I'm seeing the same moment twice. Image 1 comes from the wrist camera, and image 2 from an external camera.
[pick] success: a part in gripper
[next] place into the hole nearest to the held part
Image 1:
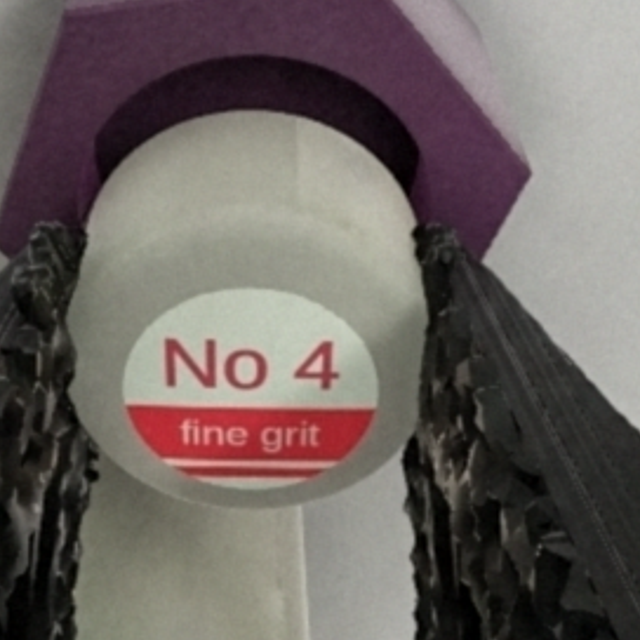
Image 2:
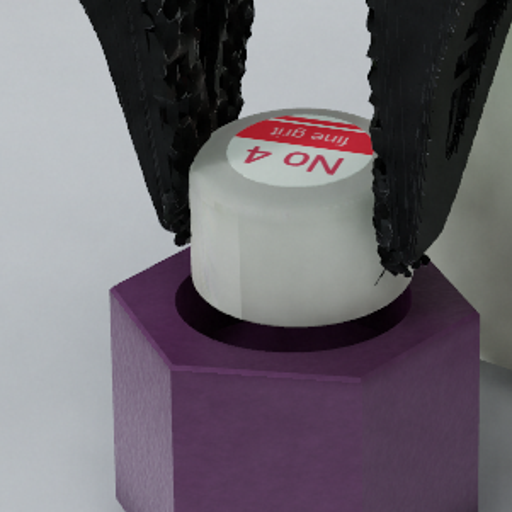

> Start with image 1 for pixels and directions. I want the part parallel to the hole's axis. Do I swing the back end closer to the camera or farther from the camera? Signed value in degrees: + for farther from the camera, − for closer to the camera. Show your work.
Leading end at [252, 262]
10 mm back along its center line: [250, 324]
If it were straight, that would be at [250, 331]
The difference has a component of 7.2 px closer to the camera
At about 9.28 px/mm, that's 7.2 / 9.28 = 0.8 mm
Its back end leans asin(0.8 / 10) = 5° that way, so its leading end points farther from the camera
Answer: 5

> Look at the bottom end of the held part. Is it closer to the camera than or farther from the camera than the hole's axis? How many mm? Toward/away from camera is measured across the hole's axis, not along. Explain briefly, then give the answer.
Image 1: leading end at [252, 262], hole at [254, 215]
Image 2: leading end at [302, 270], hole at [293, 298]
Let g be the gap along the axis, d the offset away from image 1's camera, and s the offset to the right in image 1
s ≈ -0.1 mm
In image 1 it looks 4.3 mm out along the axis: 0.55 g + 0.84 d = 4.3
In image 2 it looks 3.7 mm out along the axis: 0.89 g + 0.42 d + 0.16 s = 3.7
Solving: g = 2.5 mm, d = 3.5 mm
Answer: 3.5 mm farther
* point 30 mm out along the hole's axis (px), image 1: [248, 448]
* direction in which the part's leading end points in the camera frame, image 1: [-0.02, -0.34, 0.94]
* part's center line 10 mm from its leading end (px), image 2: [300, 207]
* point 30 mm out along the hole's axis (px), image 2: [291, 96]
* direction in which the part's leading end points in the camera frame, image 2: [0.02, 0.85, 0.52]
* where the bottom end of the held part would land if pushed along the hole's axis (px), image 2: [303, 287]
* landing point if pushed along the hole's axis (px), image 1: [252, 246]
